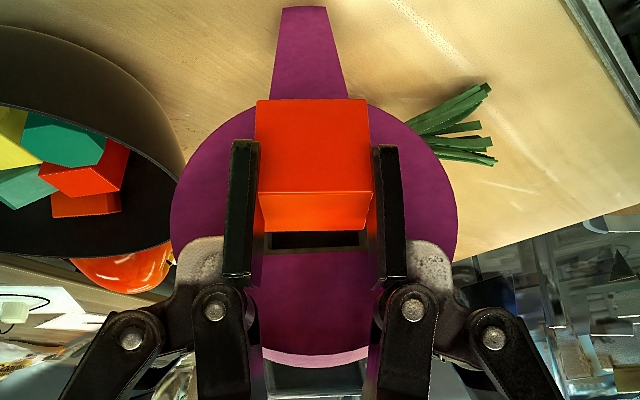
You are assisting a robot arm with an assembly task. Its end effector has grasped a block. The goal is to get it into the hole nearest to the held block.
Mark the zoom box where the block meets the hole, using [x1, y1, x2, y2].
[220, 70, 450, 300]
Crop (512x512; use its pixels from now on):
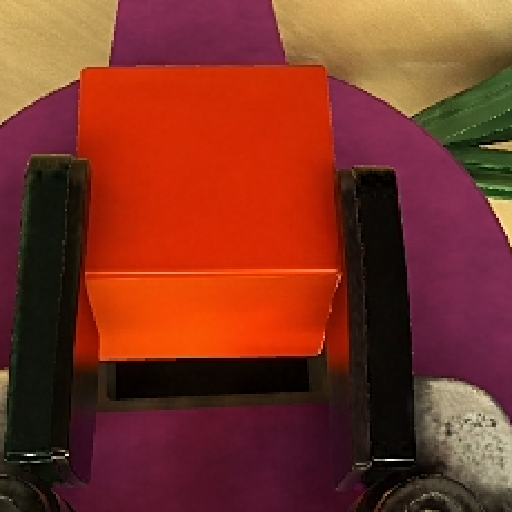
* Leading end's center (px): (205, 262)
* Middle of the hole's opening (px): (210, 300)
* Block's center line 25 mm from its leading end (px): (206, 171)
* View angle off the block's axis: 27°
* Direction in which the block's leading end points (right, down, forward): [-0.02, 0.44, 0.90]
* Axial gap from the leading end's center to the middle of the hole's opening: 16.6 mm
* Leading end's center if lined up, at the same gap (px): (209, 251)
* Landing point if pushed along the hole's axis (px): (206, 310)

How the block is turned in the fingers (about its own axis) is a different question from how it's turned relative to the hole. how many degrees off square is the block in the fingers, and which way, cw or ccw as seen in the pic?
2° ccw

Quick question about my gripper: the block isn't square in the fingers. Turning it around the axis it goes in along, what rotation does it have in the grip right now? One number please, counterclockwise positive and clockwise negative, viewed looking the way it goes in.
2°

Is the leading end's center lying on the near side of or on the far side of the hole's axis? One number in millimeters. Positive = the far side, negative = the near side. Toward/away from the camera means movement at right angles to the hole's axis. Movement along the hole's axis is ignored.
-1.9

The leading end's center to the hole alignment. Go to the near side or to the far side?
Far side

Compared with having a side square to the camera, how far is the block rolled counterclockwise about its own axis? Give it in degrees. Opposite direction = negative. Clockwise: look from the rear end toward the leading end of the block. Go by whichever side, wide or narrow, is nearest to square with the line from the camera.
+1

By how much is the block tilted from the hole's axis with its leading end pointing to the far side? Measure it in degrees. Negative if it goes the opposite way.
+1

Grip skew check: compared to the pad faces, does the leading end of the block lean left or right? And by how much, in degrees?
Right, 1°
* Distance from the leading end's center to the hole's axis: 2.0 mm
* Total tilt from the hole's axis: 1°
